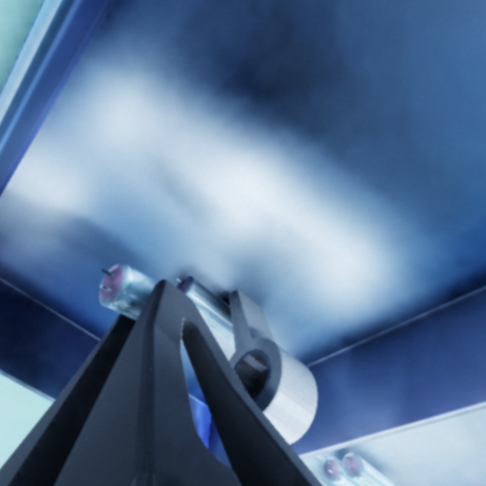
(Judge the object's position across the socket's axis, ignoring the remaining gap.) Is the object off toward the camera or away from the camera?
away from the camera

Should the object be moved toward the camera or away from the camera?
toward the camera

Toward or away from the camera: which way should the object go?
Toward the camera

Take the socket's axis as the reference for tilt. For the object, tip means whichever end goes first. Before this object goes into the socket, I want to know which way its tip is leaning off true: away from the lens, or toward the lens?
Away from the lens

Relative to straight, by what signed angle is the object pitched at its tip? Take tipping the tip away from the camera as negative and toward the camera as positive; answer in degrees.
-18°

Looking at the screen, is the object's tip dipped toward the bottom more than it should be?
No

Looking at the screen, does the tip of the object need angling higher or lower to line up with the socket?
Lower

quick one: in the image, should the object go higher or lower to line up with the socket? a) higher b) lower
b
